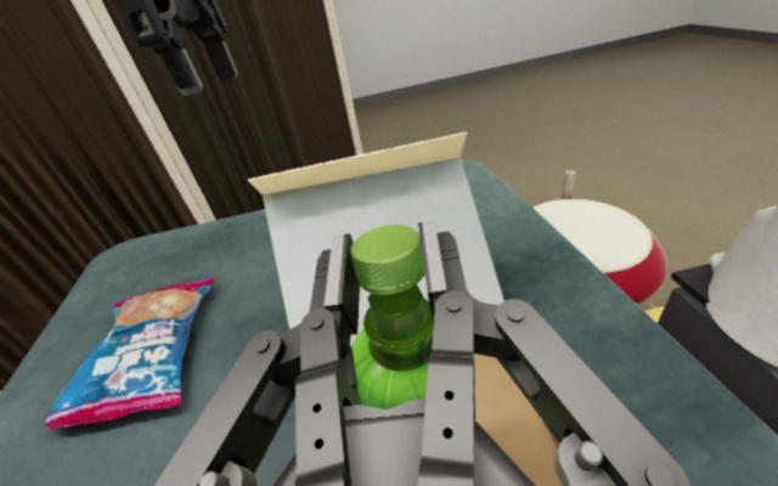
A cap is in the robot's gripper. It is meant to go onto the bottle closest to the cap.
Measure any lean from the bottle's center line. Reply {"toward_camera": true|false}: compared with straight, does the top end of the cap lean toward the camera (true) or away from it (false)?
{"toward_camera": false}
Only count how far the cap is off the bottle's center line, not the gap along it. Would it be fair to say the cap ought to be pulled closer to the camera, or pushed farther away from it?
pulled
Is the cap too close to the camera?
No.
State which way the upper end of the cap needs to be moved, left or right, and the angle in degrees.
Right, 2 degrees
